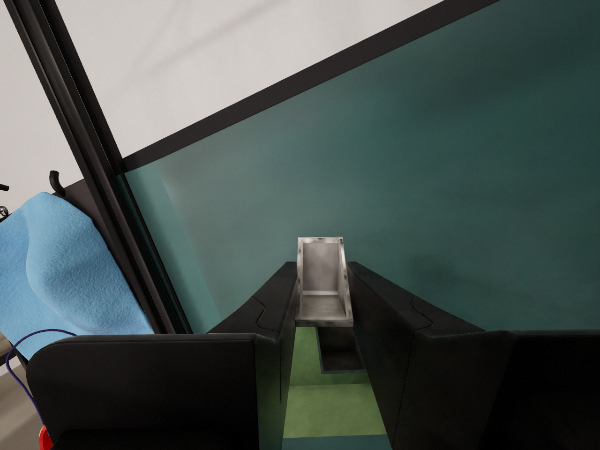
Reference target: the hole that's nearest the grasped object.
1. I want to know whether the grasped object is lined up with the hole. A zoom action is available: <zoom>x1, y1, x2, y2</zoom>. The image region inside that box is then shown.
<zoom>140, 160, 430, 450</zoom>
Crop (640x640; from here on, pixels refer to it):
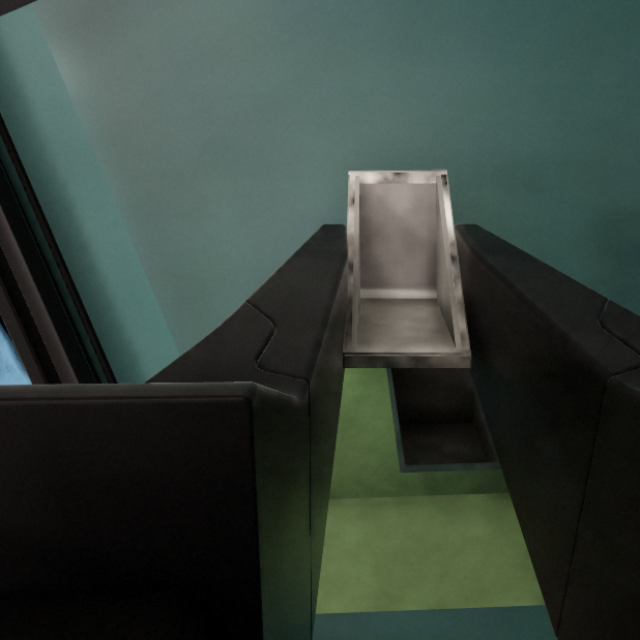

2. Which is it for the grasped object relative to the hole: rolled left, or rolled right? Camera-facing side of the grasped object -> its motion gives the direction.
left

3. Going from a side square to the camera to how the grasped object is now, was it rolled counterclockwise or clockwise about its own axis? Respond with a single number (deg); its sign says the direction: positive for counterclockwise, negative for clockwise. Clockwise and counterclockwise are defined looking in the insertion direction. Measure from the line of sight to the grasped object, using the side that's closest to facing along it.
3

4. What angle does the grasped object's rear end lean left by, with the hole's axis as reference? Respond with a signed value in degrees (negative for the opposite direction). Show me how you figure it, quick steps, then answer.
Leading end at (401, 336)
20 mm back along its center line: (401, 218)
If it were straight, that would be at (401, 224)
The difference has a component of 1.4 px left
At about 6.09 px/mm, that's 1.4 / 6.09 = 0.2 mm
Its rear end leans asin(0.2 / 20) = 1° that way, so its leading end points right
Answer: 1

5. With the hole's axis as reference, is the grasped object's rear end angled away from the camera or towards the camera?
away

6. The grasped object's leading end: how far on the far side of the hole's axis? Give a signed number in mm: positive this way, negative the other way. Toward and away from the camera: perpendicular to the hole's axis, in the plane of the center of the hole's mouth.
-15.8

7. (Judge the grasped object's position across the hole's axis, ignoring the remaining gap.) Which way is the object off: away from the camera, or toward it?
toward

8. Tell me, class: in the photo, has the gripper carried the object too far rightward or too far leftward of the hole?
It has carried it too far leftward.

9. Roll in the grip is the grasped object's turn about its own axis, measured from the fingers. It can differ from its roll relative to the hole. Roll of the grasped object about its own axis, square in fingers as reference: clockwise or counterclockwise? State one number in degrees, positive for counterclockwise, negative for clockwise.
-4
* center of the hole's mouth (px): (444, 405)
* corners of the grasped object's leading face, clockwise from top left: (349, 310), (445, 310), (472, 372), (342, 371)
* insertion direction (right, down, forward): [0.02, 0.97, 0.23]
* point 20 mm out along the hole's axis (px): (446, 314)
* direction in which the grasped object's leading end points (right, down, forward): [0.01, 1.00, 0.01]
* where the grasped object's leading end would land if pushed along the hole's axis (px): (402, 459)
